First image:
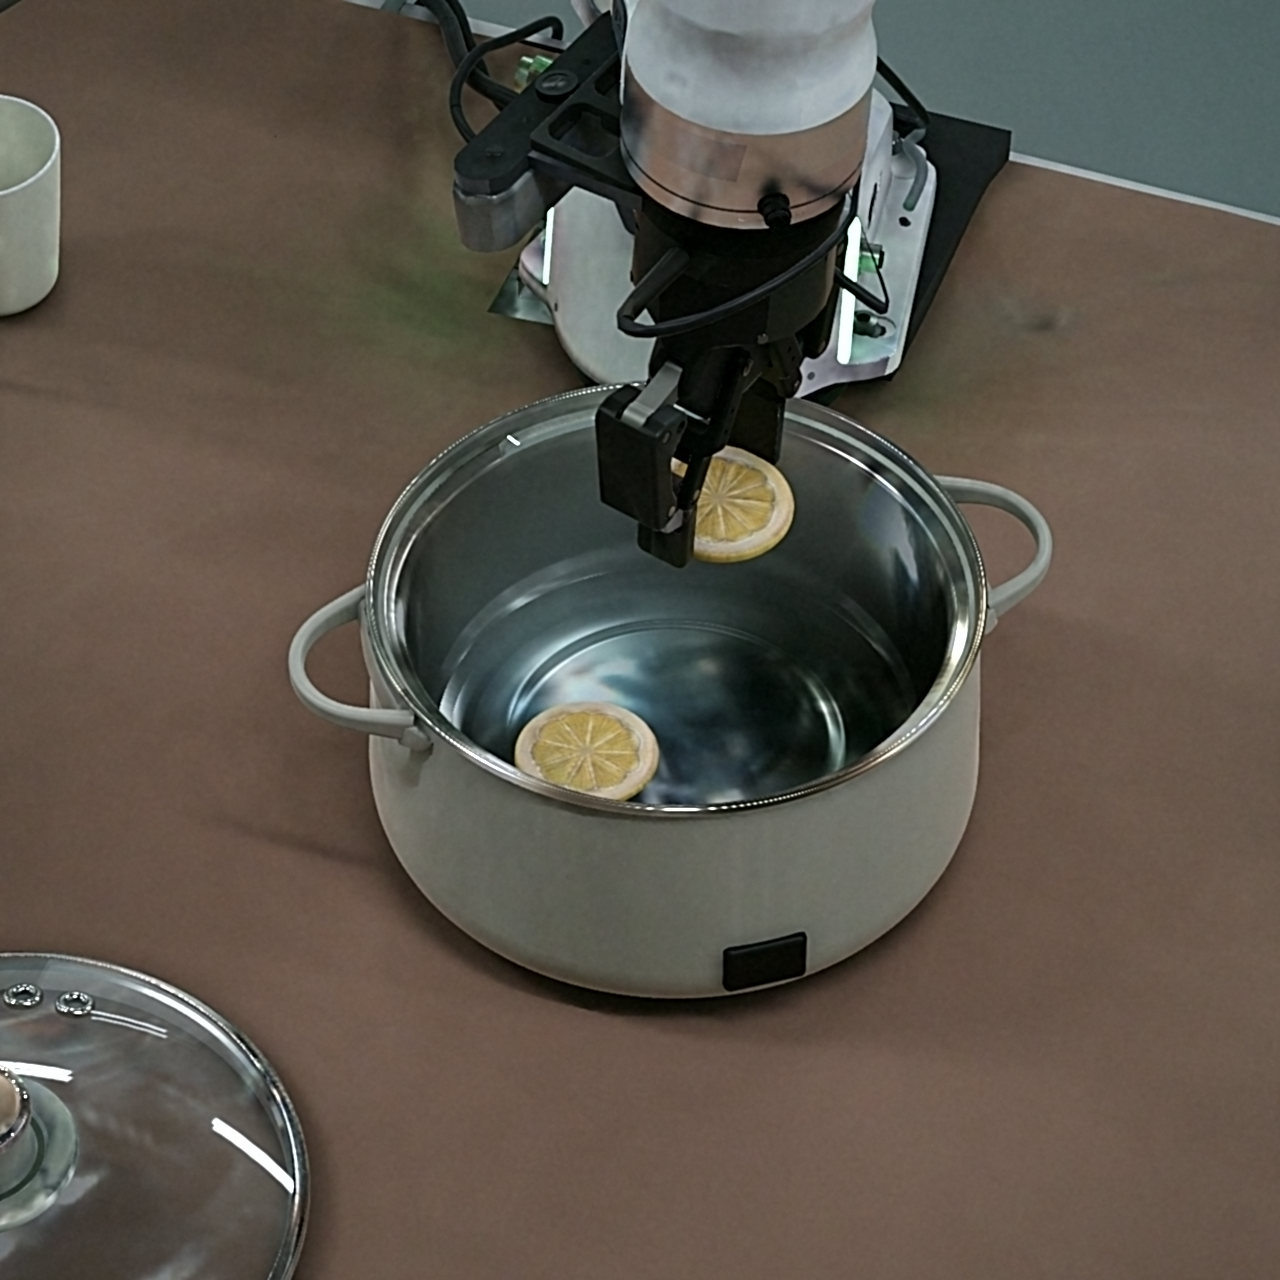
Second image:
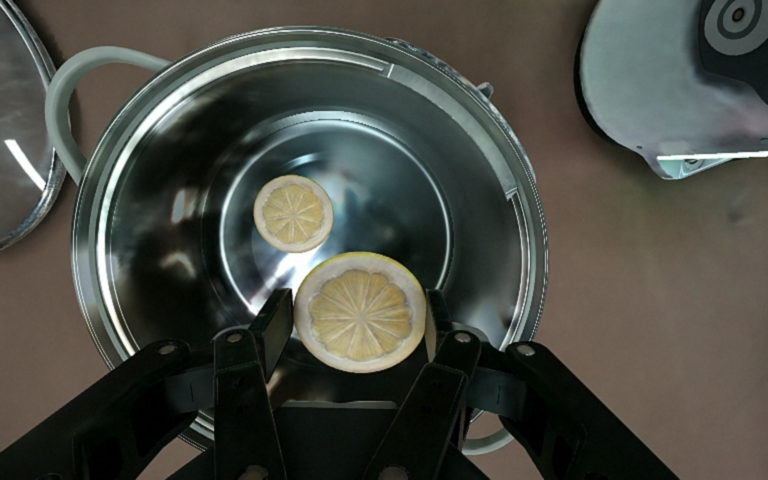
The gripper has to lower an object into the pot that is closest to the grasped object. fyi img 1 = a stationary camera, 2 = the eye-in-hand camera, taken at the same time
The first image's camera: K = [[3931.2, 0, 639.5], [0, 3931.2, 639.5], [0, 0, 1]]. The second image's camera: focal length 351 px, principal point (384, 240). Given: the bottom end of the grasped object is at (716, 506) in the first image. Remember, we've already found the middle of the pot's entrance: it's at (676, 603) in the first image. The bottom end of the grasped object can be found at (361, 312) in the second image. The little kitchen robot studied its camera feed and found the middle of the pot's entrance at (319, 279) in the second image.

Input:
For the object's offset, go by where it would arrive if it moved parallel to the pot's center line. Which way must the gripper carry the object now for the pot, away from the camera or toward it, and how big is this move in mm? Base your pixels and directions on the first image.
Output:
Toward the camera, 18.5 mm.
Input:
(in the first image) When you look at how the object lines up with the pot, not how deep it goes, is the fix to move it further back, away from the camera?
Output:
No
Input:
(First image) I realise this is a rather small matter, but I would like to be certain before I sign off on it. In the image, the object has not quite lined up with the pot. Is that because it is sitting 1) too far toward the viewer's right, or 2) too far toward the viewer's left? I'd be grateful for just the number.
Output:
1
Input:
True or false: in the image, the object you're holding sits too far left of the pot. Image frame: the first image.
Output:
False
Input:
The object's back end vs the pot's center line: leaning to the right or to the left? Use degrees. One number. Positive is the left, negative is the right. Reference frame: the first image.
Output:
-3.5
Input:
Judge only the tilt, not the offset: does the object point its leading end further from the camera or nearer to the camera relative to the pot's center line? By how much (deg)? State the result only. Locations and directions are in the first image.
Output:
4.2° further
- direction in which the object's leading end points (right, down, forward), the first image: [-0.06, 0.65, 0.75]
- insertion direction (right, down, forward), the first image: [0.00, 0.71, 0.70]
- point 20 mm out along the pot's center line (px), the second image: (314, 293)
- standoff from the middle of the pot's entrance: 35.6 mm
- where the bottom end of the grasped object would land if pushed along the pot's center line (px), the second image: (362, 285)
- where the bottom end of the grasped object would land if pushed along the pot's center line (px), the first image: (714, 572)
